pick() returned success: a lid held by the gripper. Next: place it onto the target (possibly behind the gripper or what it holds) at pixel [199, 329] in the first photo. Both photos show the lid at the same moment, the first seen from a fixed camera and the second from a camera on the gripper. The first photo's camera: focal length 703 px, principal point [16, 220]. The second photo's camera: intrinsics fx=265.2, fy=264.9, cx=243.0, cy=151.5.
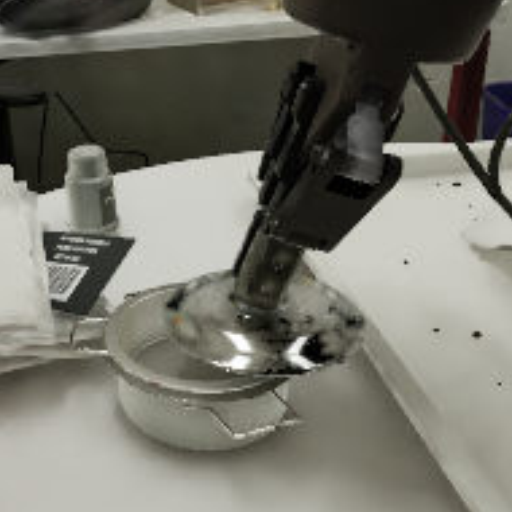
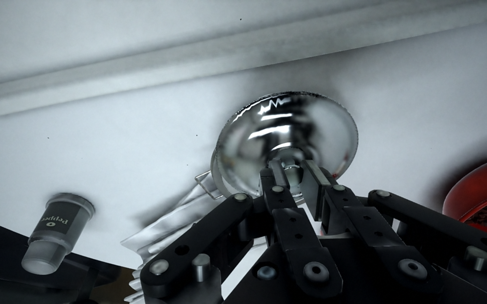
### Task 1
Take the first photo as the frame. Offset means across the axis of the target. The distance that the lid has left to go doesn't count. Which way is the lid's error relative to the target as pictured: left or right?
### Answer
Right
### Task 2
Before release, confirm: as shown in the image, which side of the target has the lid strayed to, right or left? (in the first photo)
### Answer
Right
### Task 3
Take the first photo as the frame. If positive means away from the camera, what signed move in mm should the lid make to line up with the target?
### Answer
+3 mm
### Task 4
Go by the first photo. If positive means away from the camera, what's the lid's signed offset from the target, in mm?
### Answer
-3 mm
